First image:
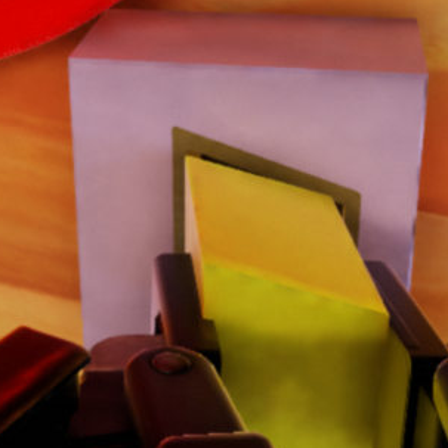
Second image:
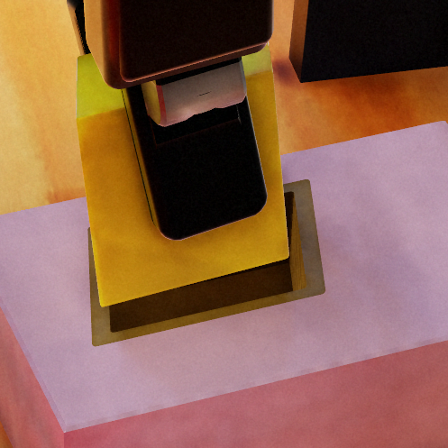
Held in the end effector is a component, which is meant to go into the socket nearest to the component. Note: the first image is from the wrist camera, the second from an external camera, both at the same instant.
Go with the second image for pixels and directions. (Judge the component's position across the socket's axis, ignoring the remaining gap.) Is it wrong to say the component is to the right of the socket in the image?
Yes

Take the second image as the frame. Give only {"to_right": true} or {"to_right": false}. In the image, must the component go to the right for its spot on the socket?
{"to_right": true}

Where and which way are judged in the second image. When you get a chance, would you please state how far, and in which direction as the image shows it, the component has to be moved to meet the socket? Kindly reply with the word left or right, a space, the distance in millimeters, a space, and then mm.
right 2 mm

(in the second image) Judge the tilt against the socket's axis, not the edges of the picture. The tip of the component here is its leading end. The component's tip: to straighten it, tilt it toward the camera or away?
Away, by 11.0°.

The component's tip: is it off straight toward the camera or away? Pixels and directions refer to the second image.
Toward, by 11.0°.

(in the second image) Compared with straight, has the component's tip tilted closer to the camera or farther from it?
Closer to the camera.

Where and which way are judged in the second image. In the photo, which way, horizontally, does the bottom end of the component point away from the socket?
Right

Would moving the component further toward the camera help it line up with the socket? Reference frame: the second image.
No
